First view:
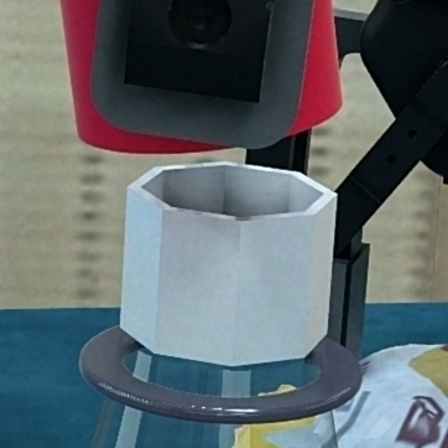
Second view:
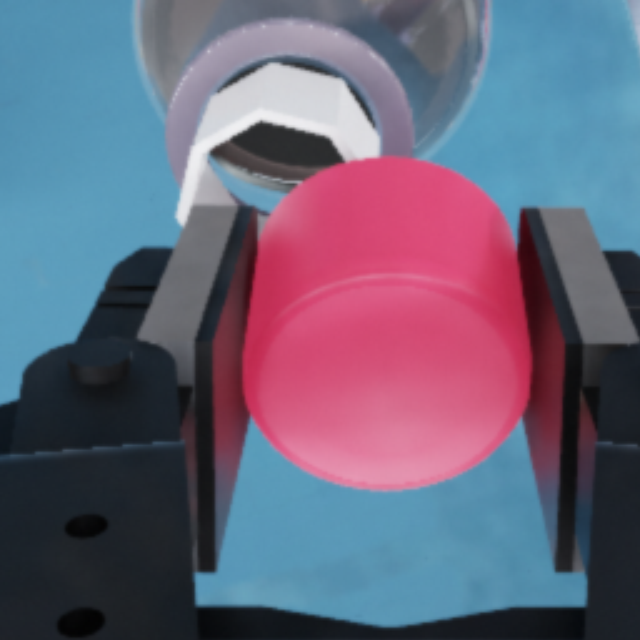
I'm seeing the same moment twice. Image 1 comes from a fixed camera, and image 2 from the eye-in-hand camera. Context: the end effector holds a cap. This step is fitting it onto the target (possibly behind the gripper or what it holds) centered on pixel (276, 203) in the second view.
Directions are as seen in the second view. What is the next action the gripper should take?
Swing the cap's back end 10 deg towards the camera, pivoting on its leading end. Shift the cap 13.9 mm left. Then push it straight on.
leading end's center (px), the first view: [210, 115]
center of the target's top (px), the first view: [232, 190]
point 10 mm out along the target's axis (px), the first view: [237, 108]
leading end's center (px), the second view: [386, 268]
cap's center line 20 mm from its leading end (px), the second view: [387, 387]
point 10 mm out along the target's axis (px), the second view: [269, 239]
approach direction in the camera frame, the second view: [-0.01, -0.29, 0.96]
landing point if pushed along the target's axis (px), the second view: [387, 222]
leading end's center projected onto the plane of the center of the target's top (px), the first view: [203, 221]
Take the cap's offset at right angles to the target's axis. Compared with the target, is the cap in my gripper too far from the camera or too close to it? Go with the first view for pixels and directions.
It's too close to the camera.
